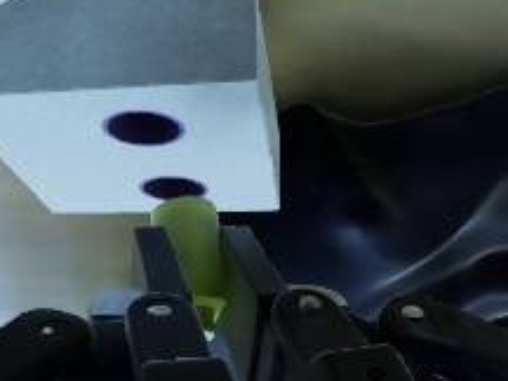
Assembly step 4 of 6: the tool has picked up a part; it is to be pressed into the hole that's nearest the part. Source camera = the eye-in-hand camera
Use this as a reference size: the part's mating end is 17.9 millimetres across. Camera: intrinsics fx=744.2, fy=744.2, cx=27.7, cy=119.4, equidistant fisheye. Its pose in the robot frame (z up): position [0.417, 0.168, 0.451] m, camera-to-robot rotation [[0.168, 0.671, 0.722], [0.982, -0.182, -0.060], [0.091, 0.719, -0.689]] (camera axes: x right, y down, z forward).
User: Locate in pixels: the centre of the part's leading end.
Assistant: x=184, y=212
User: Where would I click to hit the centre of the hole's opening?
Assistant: x=143, y=129
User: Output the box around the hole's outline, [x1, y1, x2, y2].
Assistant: [106, 112, 180, 144]
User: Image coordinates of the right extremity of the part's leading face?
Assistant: x=216, y=210
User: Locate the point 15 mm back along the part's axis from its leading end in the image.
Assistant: x=189, y=268
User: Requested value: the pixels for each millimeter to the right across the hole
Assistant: 3.9
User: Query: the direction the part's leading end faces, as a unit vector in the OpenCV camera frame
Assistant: [0.03, -0.80, 0.60]
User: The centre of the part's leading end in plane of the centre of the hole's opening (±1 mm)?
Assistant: No
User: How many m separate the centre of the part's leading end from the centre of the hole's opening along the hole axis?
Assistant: 0.0221 m
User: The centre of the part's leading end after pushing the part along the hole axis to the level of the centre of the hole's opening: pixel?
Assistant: x=188, y=129
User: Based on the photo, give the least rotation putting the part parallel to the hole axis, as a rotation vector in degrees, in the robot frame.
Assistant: [8, 10, 1]
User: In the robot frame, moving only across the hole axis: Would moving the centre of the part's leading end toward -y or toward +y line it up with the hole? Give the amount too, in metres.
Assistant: -y, 0.0110 m
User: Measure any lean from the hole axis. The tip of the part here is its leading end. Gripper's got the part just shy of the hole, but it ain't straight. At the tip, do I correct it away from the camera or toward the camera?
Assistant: Toward
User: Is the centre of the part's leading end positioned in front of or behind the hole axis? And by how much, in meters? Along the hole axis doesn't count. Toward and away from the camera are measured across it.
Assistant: In front, 0.0012 m
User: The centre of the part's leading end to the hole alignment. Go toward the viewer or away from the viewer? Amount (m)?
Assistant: Away, 0.0012 m
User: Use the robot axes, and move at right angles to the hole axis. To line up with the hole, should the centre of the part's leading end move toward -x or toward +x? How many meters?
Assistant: +x, 0.0004 m
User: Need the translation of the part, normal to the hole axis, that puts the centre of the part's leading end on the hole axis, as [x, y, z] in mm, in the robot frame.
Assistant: [0.4, -11.0, -3.3]
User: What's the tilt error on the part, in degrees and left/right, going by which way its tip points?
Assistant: 7° left
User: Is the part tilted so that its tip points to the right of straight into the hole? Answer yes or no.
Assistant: no
